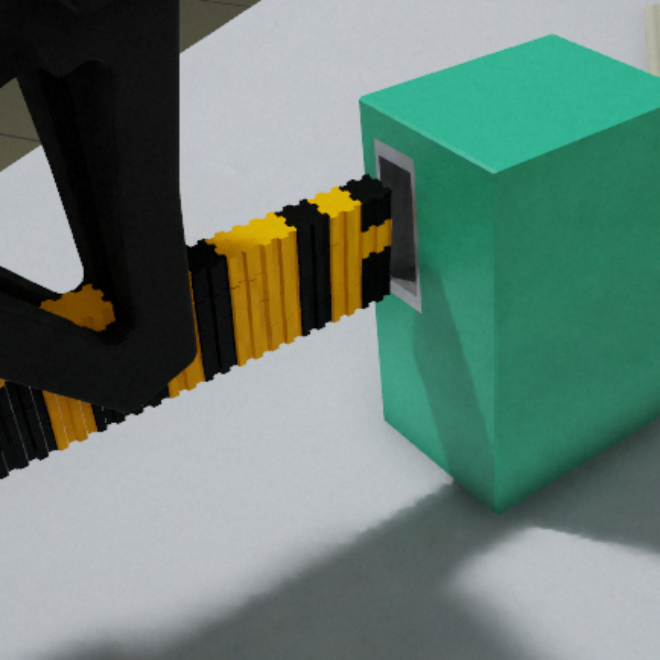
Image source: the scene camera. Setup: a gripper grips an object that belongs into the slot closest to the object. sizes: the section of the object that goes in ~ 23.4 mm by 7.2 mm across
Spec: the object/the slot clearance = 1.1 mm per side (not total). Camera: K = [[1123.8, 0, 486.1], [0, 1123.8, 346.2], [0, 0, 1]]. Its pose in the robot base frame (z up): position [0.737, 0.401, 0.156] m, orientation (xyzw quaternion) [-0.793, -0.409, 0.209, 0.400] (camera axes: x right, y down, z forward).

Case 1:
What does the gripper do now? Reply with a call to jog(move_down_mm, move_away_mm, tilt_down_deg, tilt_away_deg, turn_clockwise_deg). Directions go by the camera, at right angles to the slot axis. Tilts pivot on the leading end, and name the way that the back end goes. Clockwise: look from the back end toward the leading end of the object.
jog(-0.1, 0.1, -1, 0, -9)
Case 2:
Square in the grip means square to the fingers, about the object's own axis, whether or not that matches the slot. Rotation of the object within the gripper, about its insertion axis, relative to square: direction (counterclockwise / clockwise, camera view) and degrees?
clockwise, 8°
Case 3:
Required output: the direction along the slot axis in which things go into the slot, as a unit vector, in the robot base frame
[-0.08, 1.00, 0.00]
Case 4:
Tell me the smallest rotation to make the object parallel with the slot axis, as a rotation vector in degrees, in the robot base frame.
[-1, 0, 0]
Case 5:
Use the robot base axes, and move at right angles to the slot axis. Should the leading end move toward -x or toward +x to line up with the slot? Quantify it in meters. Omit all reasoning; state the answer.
0.0001 m -x
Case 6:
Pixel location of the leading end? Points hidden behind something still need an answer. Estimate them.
(381, 235)
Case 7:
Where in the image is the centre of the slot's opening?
(398, 227)
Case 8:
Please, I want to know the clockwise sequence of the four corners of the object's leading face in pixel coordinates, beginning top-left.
(370, 172), (394, 191), (391, 294), (369, 274)
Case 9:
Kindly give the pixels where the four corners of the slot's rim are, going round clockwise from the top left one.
(378, 154), (410, 173), (417, 298), (387, 276)
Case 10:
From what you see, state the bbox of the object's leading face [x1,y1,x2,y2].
[369, 172, 394, 294]
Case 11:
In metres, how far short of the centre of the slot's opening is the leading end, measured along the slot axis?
0.0038 m
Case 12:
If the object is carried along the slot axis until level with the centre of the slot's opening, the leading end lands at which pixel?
(398, 228)
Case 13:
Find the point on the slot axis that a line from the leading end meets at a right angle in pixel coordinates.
(381, 234)
